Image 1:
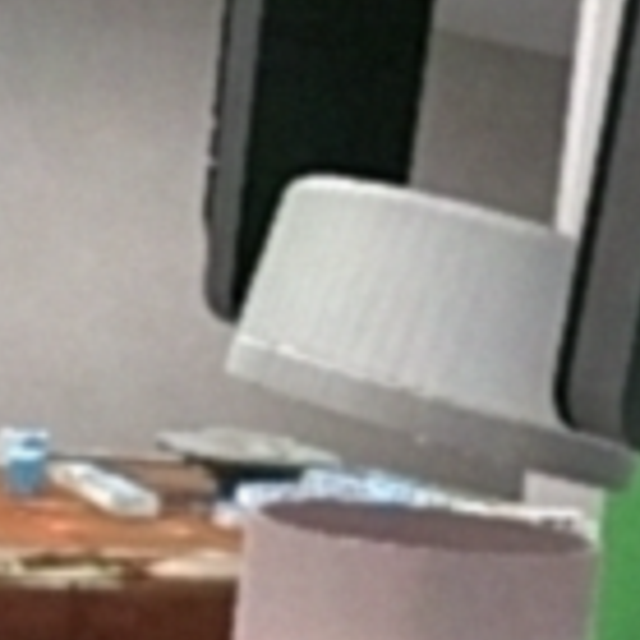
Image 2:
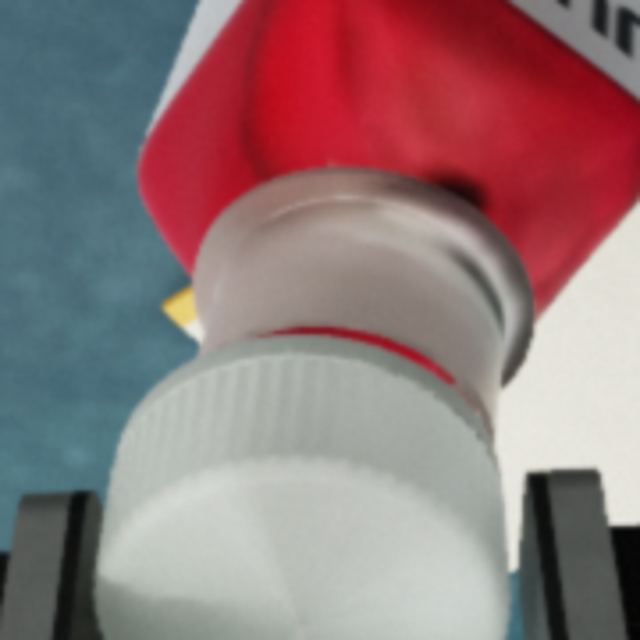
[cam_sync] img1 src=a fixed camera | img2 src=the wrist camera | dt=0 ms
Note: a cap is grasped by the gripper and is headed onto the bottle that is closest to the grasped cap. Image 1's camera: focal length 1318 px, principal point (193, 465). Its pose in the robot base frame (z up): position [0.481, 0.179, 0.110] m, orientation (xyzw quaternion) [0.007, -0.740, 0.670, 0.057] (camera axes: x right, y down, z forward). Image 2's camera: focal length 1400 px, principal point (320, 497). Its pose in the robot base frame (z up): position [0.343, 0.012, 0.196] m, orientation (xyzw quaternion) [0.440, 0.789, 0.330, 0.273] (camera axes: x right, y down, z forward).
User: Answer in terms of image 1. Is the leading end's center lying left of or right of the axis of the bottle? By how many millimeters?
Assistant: 1 mm left
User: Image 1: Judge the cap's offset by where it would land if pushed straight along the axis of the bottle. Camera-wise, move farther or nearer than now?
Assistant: Nearer
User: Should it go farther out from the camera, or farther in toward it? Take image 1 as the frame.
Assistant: Farther in toward the camera, 2 mm.
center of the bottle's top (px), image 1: (422, 522)
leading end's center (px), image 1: (422, 430)
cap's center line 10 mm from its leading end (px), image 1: (454, 331)
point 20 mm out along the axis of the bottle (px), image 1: (445, 316)
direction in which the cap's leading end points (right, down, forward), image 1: [-0.29, 0.95, 0.12]
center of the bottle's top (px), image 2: (338, 436)
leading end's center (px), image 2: (308, 492)
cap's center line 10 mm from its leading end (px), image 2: (305, 558)
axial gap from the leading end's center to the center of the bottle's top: 9 mm
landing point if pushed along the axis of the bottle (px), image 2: (320, 431)
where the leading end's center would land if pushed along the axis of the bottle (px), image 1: (412, 519)
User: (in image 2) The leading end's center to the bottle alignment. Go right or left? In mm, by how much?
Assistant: 2 mm right
